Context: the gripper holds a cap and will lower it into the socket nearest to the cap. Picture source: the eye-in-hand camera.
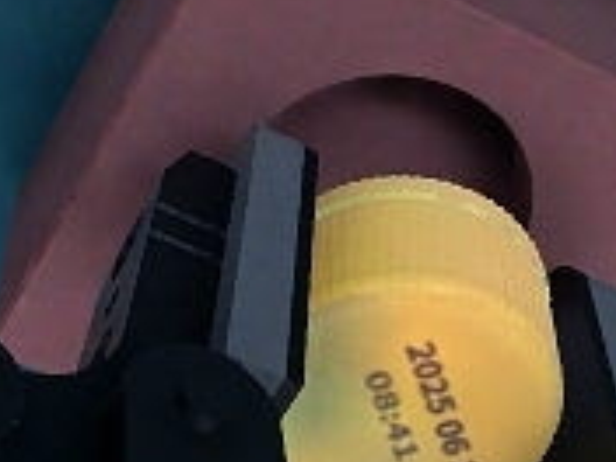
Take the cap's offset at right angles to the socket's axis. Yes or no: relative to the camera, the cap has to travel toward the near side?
Yes
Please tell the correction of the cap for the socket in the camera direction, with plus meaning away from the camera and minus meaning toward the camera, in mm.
-2 mm
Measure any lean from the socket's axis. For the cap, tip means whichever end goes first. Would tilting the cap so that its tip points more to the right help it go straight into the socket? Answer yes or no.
no
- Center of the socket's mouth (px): (380, 212)
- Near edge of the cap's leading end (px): (371, 176)
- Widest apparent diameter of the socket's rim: 313 px
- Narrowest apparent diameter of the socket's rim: 259 px
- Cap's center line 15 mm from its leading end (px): (402, 402)
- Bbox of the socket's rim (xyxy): [223, 75, 533, 337]
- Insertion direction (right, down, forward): [-0.14, -0.44, 0.89]
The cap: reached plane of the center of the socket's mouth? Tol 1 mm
No
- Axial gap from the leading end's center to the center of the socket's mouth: 13 mm
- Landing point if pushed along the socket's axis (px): (382, 229)
